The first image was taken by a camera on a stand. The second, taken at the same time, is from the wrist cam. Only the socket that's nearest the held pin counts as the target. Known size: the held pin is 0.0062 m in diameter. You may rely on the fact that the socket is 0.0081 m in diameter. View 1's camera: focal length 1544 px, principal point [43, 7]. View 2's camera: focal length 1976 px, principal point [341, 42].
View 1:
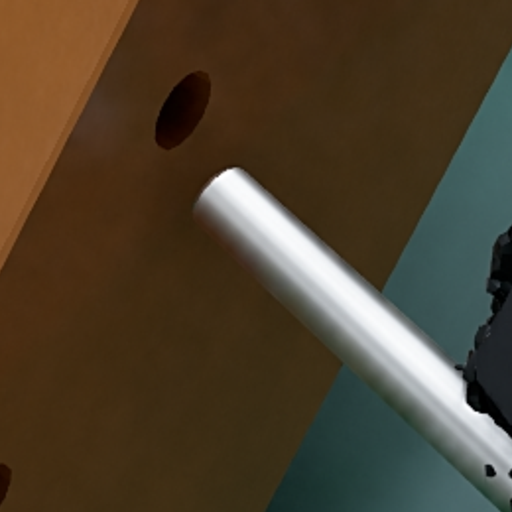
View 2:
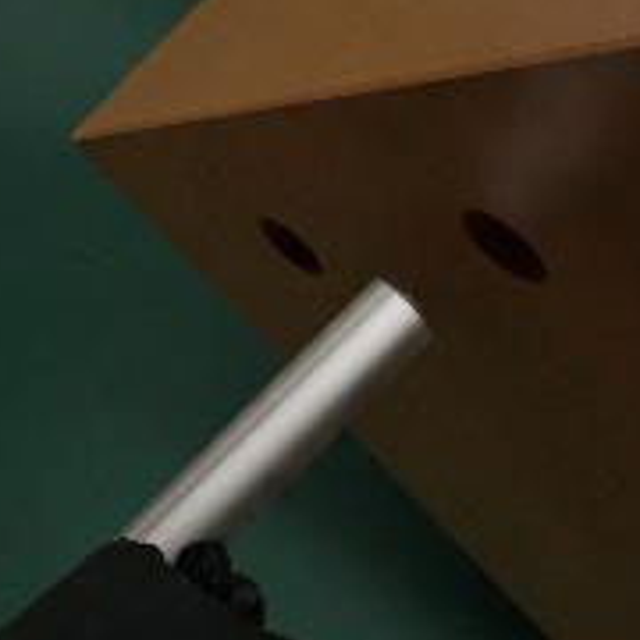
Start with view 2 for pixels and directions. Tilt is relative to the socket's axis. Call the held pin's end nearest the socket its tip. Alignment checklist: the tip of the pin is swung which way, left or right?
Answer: right
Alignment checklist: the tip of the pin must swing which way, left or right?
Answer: left
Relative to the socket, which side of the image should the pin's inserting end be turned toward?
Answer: Left
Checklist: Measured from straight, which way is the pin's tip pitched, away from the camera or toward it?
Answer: The tip is pitched 10° toward the camera.
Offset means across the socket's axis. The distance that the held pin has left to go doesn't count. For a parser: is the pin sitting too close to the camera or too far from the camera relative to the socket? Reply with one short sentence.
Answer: It is too far from the camera.
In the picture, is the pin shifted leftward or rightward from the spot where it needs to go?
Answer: It's shifted leftward.
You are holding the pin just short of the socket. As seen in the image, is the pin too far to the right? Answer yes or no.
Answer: No
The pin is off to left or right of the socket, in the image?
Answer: Left
